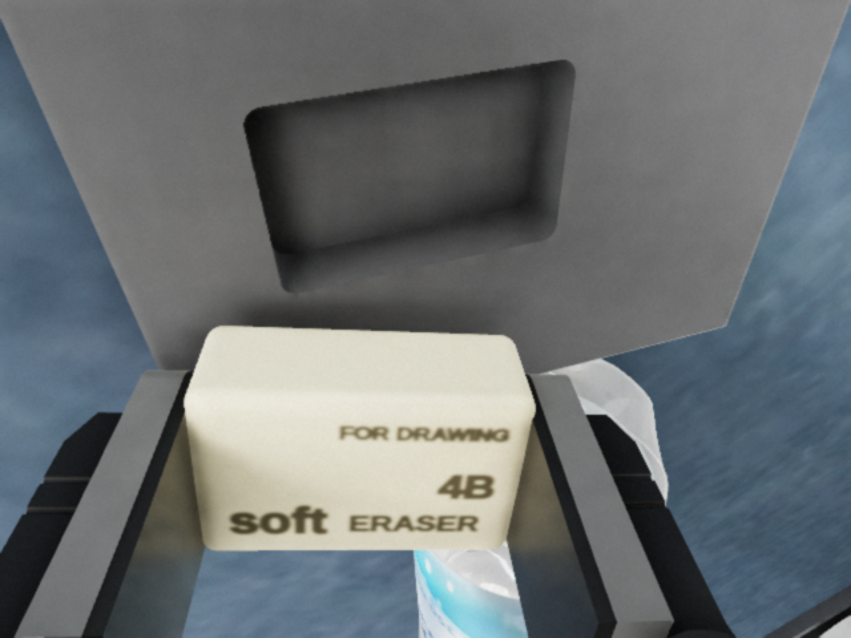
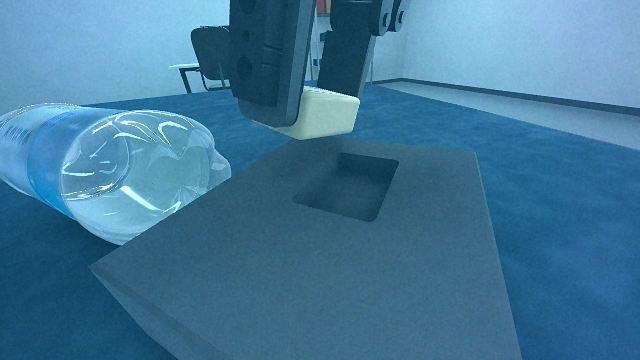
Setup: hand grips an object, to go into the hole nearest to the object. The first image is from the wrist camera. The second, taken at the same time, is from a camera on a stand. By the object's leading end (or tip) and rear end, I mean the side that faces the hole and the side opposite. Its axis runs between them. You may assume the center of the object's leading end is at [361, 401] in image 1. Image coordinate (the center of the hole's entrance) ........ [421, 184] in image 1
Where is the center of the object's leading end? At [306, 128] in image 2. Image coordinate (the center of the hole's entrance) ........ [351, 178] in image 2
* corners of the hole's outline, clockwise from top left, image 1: [239, 110], [577, 57], [555, 238], [283, 296]
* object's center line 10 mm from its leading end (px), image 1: [361, 451]
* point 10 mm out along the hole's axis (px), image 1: [445, 225]
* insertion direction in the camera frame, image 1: [-0.29, -0.64, 0.71]
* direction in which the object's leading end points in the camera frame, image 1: [-0.08, -0.53, 0.84]
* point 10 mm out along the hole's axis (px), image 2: [351, 153]
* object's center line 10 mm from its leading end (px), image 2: [310, 104]
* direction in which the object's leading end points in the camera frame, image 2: [-0.20, 0.89, 0.41]
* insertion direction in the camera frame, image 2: [0.06, 0.86, 0.51]
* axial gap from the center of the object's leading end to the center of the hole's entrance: 12 mm
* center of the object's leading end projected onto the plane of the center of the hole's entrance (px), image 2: [308, 154]
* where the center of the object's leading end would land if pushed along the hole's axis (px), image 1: [343, 343]

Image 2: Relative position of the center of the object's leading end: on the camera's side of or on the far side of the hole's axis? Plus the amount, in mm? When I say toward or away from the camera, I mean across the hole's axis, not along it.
23 mm to the far side

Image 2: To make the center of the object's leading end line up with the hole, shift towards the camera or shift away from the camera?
towards

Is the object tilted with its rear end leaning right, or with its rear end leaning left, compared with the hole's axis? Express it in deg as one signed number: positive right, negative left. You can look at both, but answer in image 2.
15

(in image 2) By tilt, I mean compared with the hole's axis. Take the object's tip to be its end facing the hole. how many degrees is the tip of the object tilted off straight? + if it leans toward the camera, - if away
+6°

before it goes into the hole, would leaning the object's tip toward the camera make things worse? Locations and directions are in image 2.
yes

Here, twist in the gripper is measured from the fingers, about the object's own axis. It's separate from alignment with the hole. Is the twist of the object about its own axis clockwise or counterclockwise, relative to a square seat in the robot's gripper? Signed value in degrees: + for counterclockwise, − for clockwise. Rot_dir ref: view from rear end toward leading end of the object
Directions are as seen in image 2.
-1

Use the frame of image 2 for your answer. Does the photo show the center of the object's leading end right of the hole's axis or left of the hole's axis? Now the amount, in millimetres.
17 mm left

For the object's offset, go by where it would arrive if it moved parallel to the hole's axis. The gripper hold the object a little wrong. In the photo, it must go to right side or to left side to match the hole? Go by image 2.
Right side

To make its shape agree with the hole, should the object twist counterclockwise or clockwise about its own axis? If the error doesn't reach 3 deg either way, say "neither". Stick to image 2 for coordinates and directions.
counterclockwise

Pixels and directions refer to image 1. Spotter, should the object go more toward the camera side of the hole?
Yes

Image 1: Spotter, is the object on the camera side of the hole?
No

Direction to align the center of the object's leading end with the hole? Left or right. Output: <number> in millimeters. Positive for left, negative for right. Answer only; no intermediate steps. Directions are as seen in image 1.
-19

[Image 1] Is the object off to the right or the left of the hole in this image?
The left
